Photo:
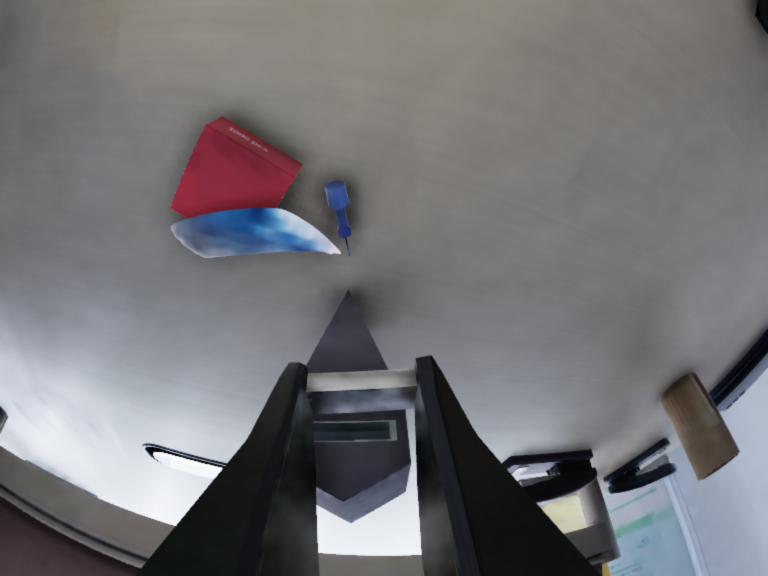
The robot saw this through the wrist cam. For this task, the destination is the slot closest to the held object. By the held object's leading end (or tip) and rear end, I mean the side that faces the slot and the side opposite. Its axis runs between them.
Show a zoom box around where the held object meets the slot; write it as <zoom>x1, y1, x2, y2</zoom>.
<zoom>230, 310, 490, 570</zoom>
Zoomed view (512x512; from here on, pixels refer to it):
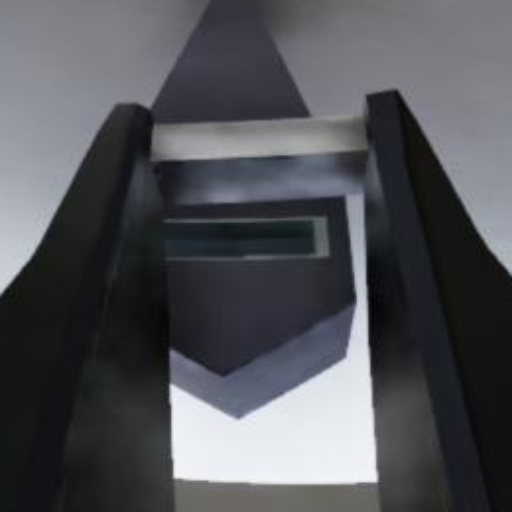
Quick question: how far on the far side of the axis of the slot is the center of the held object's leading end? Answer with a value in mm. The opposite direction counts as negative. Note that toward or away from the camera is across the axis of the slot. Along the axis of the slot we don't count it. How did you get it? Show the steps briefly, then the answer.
Leading end at [267, 183], slot at [224, 239]
Gap along the axis ≈ 21.4 mm
Pushed straight in, it lands at [271, 250]
Its miss has a component of 16.2 px towards the camera
Scale that way ≈ 5.05 px/mm
Offset = 16.2 / 5.05 = 3.2 mm
Answer: -3.2
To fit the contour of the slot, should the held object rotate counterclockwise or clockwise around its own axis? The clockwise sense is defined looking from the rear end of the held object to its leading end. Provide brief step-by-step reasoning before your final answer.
Across its leading end, its midline runs from [163, 187] to [370, 175]
Matched to the slot, that would run from [164, 184] to [370, 178]
So it's rolled about 2° counterclockwise
Answer: clockwise
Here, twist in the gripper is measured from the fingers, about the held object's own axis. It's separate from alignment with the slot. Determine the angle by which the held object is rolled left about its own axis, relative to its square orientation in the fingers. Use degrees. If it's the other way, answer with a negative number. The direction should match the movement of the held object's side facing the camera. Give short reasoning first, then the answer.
Across its leading end, its midline runs from [163, 187] to [370, 175]
Square in the fingers, that would run from [164, 183] to [371, 179]
So it's rolled about 3° right
Answer: -3
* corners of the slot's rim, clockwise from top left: [136, 221], [313, 219], [316, 254], [133, 256]
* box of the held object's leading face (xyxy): [163, 159, 373, 204]
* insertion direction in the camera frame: [-0.01, 0.79, 0.61]
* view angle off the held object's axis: 33°
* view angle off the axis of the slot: 29°
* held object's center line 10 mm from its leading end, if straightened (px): [264, 142]
